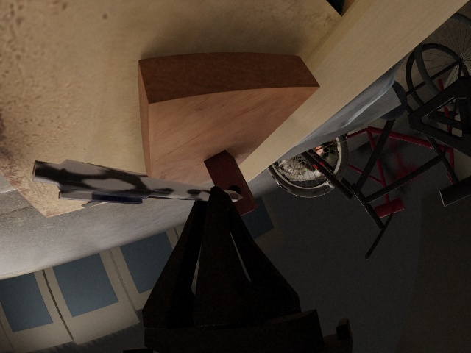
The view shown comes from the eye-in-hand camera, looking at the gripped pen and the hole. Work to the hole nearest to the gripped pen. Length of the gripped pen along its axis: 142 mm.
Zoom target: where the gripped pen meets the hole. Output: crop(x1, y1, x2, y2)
crop(200, 150, 300, 250)
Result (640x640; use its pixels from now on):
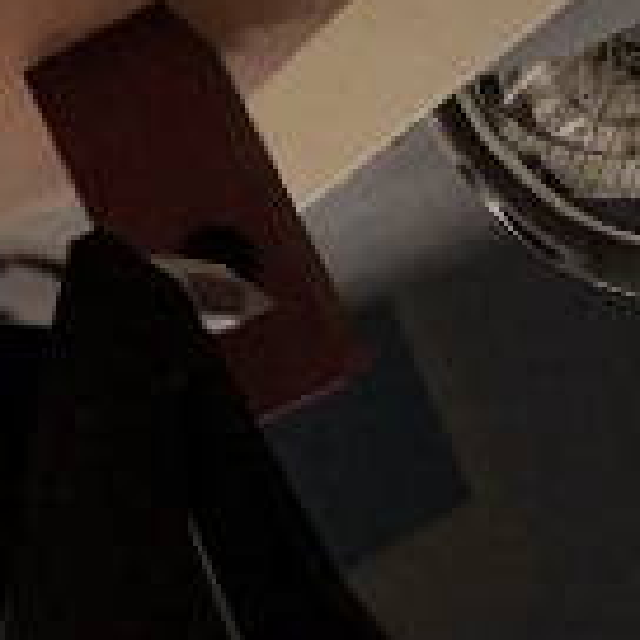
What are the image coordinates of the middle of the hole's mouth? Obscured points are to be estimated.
(216, 265)
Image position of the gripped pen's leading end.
(270, 304)
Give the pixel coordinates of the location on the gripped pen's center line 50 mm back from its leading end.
(47, 281)
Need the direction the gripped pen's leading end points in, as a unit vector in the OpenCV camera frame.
[0.43, 0.13, 0.89]
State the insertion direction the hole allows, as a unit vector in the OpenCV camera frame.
[0.18, 0.10, 0.98]
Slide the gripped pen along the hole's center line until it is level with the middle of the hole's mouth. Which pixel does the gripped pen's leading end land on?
(273, 304)
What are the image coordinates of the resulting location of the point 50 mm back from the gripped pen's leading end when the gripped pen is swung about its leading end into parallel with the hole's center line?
(183, 301)
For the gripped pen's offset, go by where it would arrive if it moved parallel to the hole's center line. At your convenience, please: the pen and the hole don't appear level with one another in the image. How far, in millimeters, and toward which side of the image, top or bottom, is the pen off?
Toward the bottom, 5.0 mm
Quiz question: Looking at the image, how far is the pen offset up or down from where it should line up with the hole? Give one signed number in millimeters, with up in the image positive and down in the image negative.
-5.0 mm
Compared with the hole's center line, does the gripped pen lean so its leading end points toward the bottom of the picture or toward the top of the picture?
Down
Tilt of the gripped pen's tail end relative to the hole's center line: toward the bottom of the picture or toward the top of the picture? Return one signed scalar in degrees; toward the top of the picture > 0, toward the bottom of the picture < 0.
2
